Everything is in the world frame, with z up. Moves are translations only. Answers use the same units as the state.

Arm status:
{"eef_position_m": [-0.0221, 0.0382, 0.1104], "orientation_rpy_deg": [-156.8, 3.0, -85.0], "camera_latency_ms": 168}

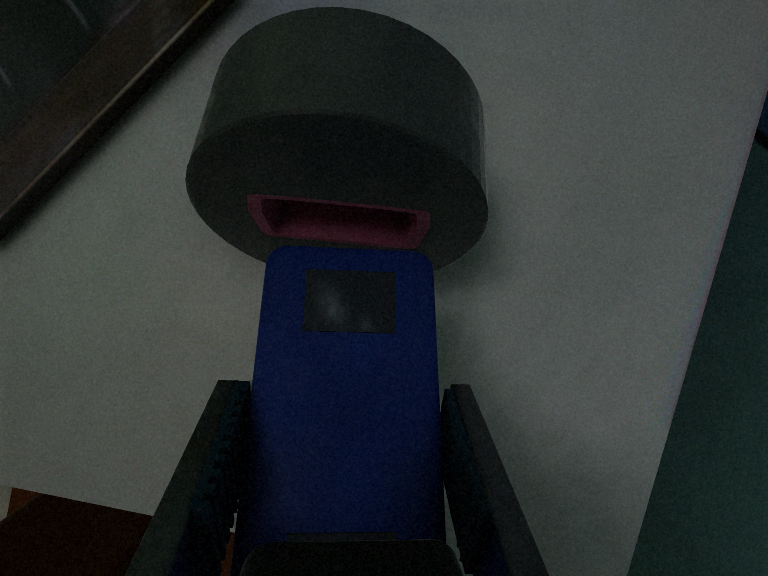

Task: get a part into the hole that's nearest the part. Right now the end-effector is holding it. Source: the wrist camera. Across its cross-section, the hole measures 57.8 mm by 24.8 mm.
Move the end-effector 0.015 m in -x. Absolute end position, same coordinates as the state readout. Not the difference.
[-0.0371, 0.0382, 0.1104]
